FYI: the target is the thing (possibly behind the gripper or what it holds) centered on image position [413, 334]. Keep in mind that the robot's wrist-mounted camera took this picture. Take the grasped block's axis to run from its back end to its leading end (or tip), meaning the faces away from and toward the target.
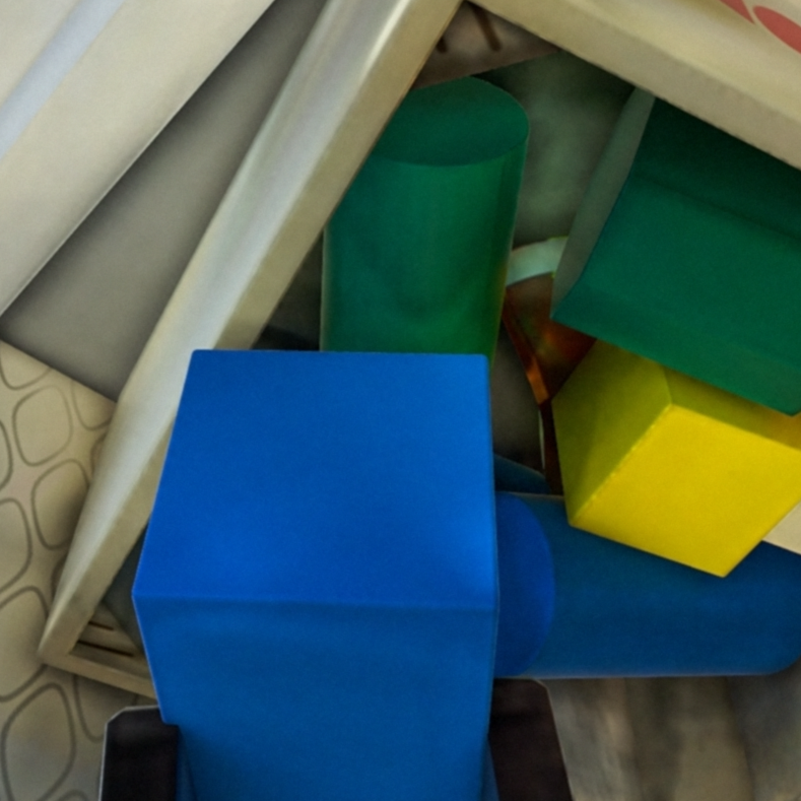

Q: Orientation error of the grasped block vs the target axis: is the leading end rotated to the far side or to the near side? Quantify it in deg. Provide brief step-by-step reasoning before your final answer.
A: If it were straight, the grasped block would be seen about 50° from end-on
It's seen about 52° from end-on
Its back end leans 52 - 50 = 2° to the far side, so its leading end points to the near side
=> near side, 2°
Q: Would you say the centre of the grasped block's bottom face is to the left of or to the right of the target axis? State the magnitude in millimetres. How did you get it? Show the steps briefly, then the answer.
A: Leading end at (347, 539), target at (413, 334)
Gap along the axis ≈ 46.4 mm
Pushed straight on, it lands at (363, 291)
Its miss has a component of 51.3 px left
Scale that way ≈ 6.74 px/mm
Offset = 51.3 / 6.74 = 7.6 mm
=> left, 7.6 mm
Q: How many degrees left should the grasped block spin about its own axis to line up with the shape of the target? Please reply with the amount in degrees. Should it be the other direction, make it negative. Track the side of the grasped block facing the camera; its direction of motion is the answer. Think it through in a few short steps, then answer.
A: Across its leading end, its midline runs from (221, 535) to (476, 543)
Matched to the target, that would run from (220, 530) to (475, 548)
So it's rolled about 4° left
=> -4
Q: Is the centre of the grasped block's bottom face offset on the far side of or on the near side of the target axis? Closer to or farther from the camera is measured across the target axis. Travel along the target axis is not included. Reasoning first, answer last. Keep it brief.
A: Leading end at (347, 539), target at (413, 334)
Gap along the axis ≈ 46.4 mm
Pushed straight on, it lands at (363, 291)
Its miss has a component of 41.2 px to the near side
Scale that way ≈ 5.27 px/mm
Offset = 41.2 / 5.27 = 7.8 mm
=> near side
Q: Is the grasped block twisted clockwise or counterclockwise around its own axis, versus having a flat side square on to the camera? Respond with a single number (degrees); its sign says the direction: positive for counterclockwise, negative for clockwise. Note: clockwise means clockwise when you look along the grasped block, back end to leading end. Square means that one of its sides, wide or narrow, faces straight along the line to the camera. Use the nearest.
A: 5
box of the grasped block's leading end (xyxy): [191, 346, 488, 686]
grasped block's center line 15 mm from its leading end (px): (338, 656)
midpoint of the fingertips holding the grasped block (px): (330, 734)
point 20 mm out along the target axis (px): (412, 428)
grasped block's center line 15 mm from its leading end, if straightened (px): (340, 653)
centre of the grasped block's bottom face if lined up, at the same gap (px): (412, 586)
